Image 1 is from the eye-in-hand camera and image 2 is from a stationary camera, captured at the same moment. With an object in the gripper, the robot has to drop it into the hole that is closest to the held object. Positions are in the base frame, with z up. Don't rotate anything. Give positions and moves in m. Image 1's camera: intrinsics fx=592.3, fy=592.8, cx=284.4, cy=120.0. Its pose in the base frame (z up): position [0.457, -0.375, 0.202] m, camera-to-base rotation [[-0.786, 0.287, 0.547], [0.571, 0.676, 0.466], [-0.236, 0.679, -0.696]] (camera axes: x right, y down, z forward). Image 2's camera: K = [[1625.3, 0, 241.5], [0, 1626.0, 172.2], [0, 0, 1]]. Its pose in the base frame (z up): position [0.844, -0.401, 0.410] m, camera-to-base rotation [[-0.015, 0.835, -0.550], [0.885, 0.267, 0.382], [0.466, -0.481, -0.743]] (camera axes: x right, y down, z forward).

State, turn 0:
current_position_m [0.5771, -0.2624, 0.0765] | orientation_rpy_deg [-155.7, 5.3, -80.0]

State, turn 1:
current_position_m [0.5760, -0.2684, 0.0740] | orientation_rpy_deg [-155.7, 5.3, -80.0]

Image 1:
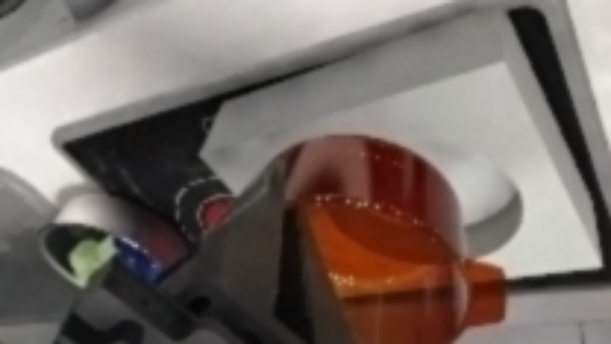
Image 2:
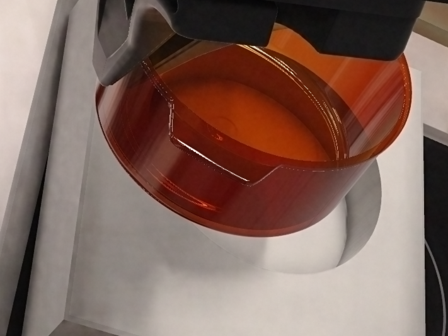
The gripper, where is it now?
[0.5760, -0.2684, 0.0740]

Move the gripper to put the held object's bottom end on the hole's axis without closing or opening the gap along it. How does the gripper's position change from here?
[-0.0118, 0.0263, 0.0000]

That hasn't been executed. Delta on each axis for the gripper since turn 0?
[-0.0011, -0.0060, -0.0025]

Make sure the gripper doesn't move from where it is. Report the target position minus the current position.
[0.0000, 0.0000, 0.0000]

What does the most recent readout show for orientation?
[-155.7, 5.3, -80.0]
